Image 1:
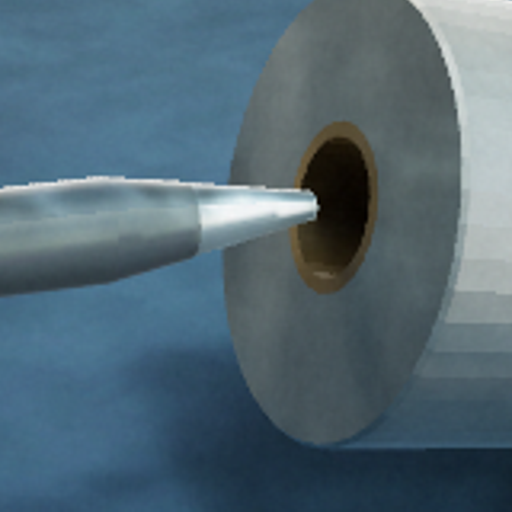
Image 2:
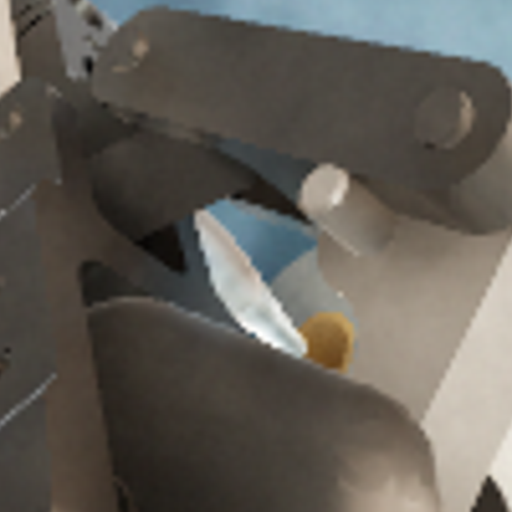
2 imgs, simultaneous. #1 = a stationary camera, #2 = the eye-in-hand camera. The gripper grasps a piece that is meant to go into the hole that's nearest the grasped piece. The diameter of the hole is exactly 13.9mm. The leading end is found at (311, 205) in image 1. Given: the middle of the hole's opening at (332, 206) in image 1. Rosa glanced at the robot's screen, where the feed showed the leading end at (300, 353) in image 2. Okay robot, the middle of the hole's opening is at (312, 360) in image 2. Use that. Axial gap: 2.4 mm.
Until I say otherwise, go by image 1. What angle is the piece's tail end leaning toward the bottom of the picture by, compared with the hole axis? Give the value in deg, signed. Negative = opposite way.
11
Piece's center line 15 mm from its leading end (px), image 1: (160, 223)
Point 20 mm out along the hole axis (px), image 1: (141, 190)
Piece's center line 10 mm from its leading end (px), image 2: (256, 309)
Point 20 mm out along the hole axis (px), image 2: (223, 289)
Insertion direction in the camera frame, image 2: [0.67, 0.64, 0.38]
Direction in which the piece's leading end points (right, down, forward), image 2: [0.67, 0.72, 0.18]
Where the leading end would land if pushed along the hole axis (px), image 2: (311, 361)
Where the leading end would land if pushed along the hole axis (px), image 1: (333, 207)

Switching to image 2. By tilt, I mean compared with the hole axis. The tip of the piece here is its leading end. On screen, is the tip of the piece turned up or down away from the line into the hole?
down

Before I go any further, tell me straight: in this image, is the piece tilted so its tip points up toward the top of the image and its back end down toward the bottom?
No
